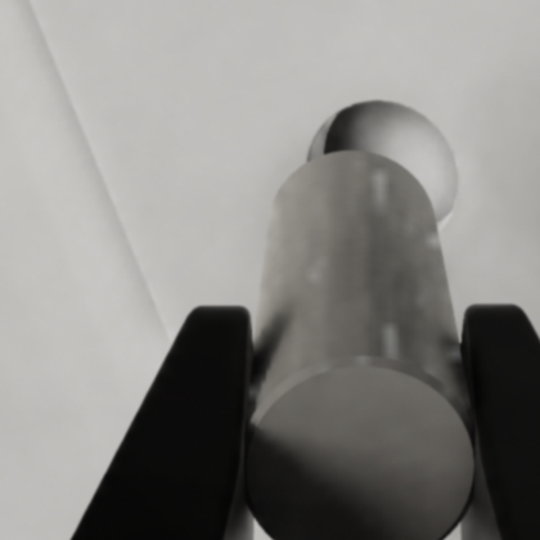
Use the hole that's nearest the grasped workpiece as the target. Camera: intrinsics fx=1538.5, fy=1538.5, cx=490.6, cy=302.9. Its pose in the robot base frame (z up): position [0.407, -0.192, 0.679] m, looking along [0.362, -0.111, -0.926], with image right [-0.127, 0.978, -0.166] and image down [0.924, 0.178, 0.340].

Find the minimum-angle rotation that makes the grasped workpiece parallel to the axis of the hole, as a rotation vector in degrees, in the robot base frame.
[15, 0, 0]

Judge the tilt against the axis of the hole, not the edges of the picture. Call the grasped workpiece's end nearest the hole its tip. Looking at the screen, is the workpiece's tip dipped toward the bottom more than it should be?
No

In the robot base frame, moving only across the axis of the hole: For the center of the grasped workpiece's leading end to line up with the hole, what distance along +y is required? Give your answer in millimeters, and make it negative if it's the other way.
-2.6

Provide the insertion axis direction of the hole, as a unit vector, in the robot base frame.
[0.00, 0.00, -1.00]

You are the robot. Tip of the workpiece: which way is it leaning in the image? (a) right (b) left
b

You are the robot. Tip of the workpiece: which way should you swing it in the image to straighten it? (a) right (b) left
a

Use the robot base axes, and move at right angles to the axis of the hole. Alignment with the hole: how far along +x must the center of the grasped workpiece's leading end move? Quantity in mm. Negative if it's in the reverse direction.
1.9

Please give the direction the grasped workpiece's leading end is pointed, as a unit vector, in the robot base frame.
[0.01, -0.26, -0.97]

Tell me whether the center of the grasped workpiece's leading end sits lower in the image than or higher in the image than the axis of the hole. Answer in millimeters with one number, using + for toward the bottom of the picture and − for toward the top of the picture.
-1.5

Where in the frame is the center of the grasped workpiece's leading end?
x=352, y=229

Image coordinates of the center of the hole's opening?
x=382, y=177

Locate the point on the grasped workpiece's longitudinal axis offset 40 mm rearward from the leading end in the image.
x=358, y=410

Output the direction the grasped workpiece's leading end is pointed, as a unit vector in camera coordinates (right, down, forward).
[-0.09, -0.37, 0.92]

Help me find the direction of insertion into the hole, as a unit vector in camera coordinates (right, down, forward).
[0.17, -0.34, 0.93]

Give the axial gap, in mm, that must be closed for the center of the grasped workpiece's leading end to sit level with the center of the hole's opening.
24.2 mm

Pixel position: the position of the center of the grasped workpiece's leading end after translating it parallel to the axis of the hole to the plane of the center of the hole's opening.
x=406, y=165
